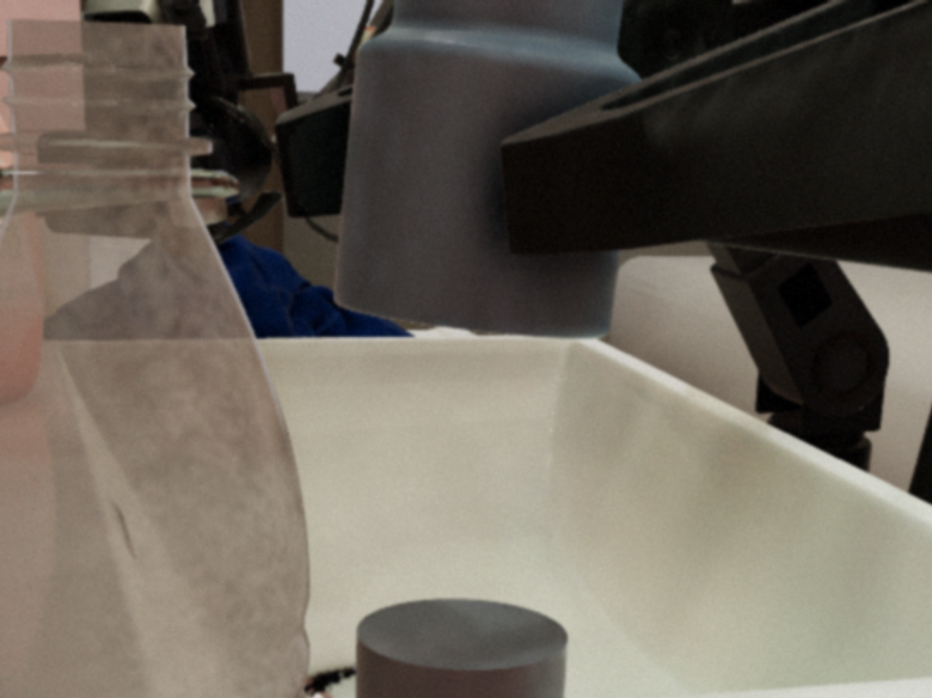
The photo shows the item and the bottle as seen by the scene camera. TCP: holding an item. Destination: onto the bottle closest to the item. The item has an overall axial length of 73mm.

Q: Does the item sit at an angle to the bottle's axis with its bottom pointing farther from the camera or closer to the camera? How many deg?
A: Closer, 5°
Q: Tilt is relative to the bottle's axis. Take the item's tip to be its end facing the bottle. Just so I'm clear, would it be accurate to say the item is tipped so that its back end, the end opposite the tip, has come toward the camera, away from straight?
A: No
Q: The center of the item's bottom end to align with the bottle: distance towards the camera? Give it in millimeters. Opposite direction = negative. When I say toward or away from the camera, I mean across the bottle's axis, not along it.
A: 4
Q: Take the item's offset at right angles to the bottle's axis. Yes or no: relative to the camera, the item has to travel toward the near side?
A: Yes
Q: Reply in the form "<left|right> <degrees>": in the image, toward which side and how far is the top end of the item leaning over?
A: right 5
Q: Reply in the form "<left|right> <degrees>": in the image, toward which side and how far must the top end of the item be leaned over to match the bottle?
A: left 5
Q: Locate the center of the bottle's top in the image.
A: (462, 632)
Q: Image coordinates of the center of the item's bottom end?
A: (470, 320)
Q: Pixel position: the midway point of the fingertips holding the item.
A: (405, 176)
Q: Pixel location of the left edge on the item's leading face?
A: (332, 304)
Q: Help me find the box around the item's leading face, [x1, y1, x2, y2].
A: [332, 302, 608, 340]
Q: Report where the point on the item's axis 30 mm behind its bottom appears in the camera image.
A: (506, 22)
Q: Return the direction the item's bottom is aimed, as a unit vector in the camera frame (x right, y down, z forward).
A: [-0.12, 0.96, 0.27]
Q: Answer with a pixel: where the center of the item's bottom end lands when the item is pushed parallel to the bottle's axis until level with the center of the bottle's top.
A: (459, 620)
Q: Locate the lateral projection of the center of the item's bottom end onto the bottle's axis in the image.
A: (474, 326)
